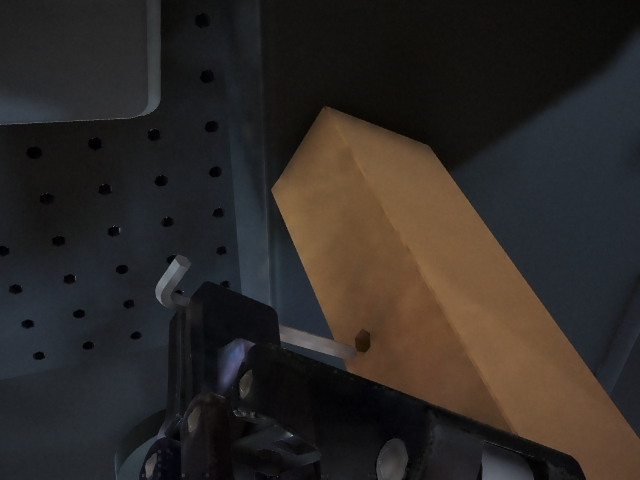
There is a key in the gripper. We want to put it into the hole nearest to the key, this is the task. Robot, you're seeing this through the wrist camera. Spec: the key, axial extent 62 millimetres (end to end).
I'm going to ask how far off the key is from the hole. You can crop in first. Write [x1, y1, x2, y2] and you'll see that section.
[260, 290, 390, 420]
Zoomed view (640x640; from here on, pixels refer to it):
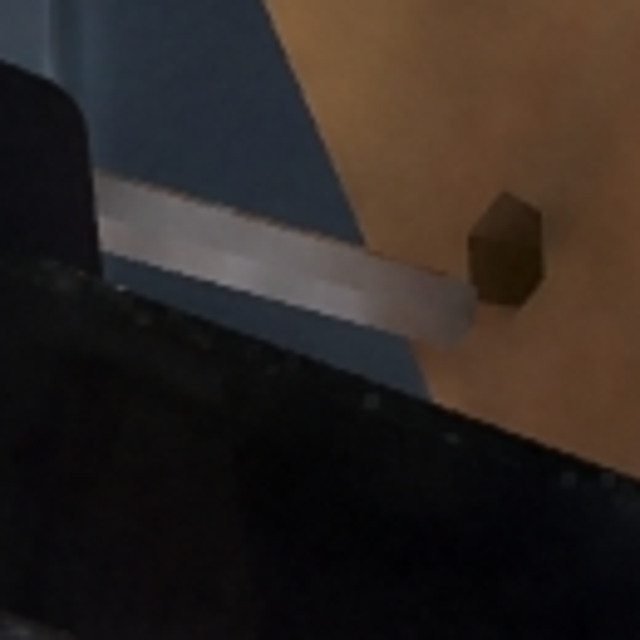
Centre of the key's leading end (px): [454, 312]
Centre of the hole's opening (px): [505, 256]
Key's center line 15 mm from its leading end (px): [244, 250]
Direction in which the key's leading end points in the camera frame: [0.78, 0.31, 0.54]
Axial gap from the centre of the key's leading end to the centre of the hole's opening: 2.4 mm
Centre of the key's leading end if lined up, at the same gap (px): [472, 250]
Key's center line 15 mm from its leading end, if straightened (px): [236, 276]
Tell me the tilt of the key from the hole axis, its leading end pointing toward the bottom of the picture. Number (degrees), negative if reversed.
6
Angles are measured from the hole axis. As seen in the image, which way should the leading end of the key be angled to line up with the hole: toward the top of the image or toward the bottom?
top
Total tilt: 6 deg
